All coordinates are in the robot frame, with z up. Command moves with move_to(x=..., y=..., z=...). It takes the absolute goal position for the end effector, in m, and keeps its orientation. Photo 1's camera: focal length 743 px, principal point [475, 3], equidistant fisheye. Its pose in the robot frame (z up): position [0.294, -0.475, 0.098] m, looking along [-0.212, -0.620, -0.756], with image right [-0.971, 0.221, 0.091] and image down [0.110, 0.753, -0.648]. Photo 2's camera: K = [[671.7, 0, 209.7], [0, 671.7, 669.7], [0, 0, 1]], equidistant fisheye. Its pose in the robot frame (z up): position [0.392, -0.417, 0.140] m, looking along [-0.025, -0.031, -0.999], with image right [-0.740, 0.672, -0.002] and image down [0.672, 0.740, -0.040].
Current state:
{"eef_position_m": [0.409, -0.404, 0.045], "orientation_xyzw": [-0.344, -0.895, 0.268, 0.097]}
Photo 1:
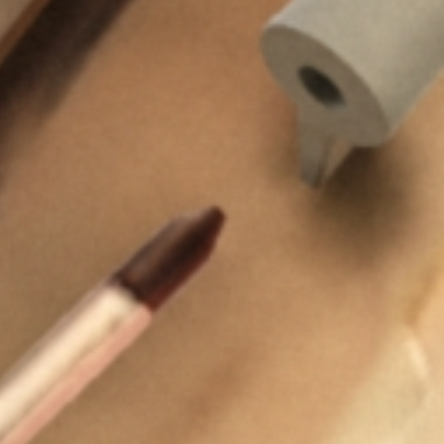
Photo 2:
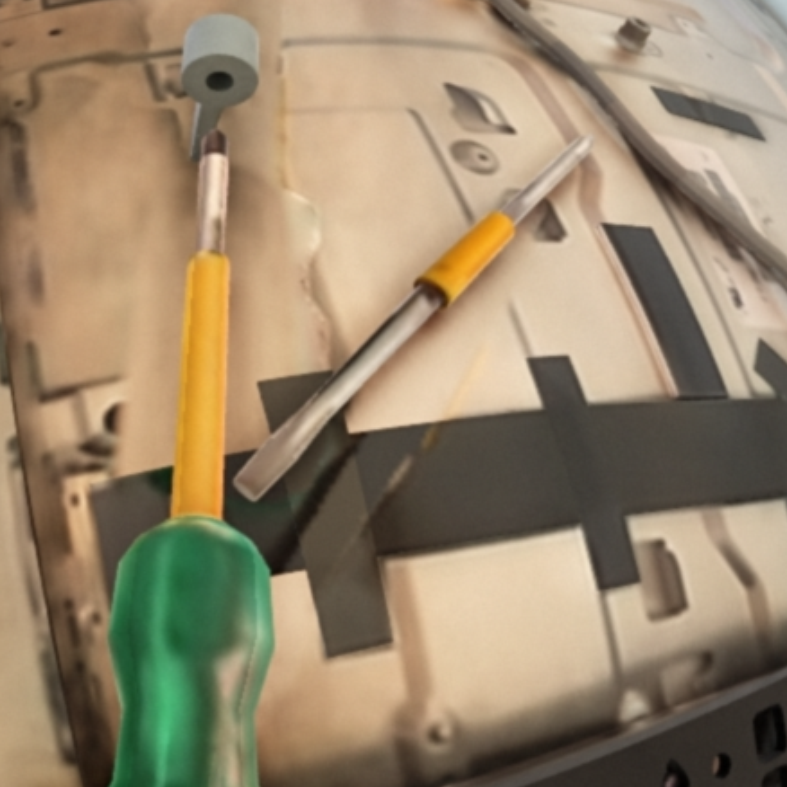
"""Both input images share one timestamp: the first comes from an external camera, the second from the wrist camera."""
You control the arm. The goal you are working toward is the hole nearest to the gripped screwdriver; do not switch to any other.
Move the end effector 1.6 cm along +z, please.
move_to(x=0.409, y=-0.404, z=0.061)
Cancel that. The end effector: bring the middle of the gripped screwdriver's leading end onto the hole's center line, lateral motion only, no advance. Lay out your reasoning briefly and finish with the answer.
Now at [0.409, -0.404, 0.045]
Move by [0.000, 0.000, 0.003]
x: 0.409 + 0.000 = 0.409
y: -0.404 + 0.000 = -0.404
z: 0.045 + 0.003 = 0.048
Answer: move_to(x=0.409, y=-0.404, z=0.048)
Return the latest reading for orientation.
[-0.344, -0.895, 0.268, 0.097]
